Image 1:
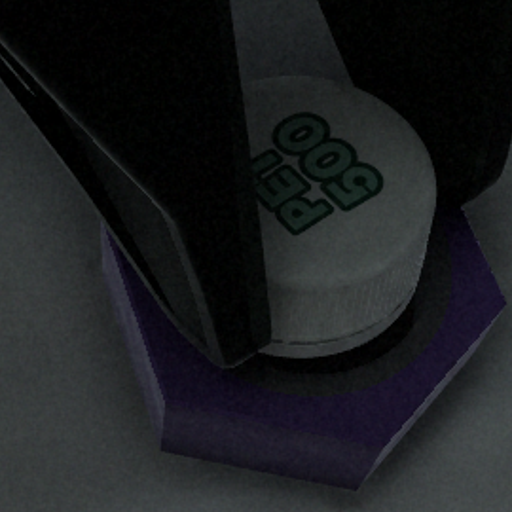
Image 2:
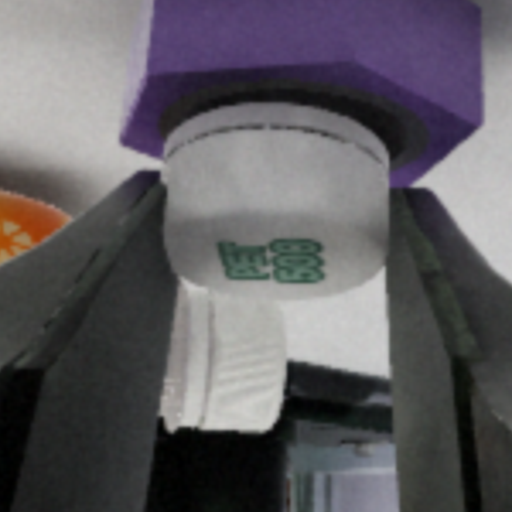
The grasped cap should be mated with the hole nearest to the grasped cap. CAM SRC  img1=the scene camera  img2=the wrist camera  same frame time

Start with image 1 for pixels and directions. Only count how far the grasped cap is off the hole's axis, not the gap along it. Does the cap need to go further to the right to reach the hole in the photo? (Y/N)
Y

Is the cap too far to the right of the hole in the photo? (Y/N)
N

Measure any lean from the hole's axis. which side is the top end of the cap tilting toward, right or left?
left

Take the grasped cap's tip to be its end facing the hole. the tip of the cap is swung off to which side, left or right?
right

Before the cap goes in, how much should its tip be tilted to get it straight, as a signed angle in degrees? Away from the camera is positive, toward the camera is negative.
+5°

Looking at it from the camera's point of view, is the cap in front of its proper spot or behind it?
front

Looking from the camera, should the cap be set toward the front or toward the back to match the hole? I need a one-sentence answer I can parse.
It should be set toward the back.
